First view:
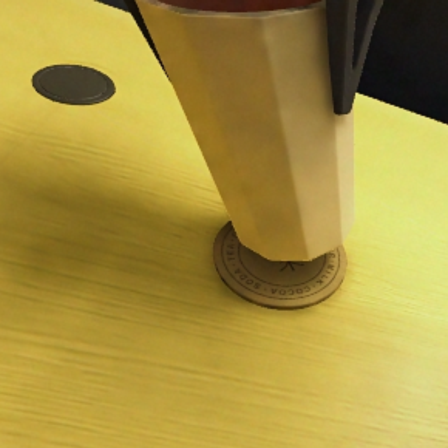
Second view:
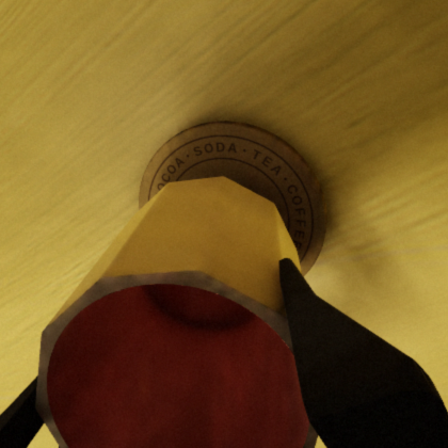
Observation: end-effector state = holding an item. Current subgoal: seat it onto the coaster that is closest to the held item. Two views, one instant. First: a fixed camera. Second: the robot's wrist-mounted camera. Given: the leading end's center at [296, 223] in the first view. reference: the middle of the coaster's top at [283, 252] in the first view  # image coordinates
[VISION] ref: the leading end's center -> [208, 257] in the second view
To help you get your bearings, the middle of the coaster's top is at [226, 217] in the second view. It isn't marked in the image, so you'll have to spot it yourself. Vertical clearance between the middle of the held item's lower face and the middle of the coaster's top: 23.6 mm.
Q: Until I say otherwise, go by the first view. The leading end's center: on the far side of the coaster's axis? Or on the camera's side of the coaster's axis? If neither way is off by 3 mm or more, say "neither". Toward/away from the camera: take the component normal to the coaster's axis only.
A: Far side

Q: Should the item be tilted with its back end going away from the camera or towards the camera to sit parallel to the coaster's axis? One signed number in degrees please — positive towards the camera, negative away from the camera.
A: 6

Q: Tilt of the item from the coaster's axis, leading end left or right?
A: Right

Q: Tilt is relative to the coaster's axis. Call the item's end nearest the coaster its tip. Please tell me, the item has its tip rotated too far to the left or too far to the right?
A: Too far to the right.
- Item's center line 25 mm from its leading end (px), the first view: [288, 186]
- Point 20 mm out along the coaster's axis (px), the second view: [215, 234]
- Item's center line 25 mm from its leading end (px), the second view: [202, 280]
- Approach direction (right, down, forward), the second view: [0.34, -0.34, 0.87]
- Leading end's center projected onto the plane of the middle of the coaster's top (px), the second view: [221, 236]
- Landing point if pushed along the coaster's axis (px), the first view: [296, 248]

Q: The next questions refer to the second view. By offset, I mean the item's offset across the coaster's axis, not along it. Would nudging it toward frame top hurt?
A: No

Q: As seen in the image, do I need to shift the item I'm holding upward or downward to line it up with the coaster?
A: upward
